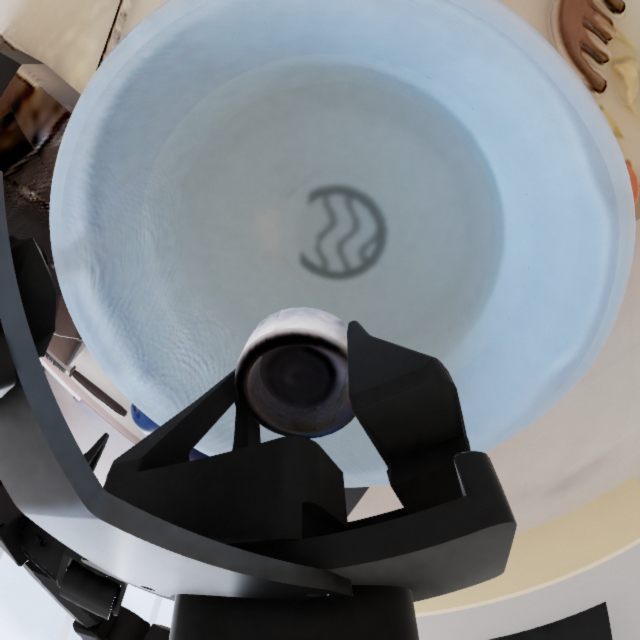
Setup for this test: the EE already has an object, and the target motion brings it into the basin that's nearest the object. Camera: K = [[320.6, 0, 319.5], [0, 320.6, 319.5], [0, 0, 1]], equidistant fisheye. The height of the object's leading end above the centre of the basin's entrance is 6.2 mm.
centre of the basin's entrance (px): x=317, y=301
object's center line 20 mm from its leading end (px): x=299, y=389
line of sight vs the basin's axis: 30 deg
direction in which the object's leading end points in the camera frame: [0.05, -0.36, 0.93]
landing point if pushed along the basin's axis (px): x=305, y=356
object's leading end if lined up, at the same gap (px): x=315, y=309
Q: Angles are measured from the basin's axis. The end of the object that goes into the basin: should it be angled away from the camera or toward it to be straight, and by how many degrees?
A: Toward the camera, 12°
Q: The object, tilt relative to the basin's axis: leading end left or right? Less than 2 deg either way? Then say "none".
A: none
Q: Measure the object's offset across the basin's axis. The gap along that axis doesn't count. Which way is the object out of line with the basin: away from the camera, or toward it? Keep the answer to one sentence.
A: It is out of line away from the camera.
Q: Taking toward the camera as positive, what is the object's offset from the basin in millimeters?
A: -30.4 mm
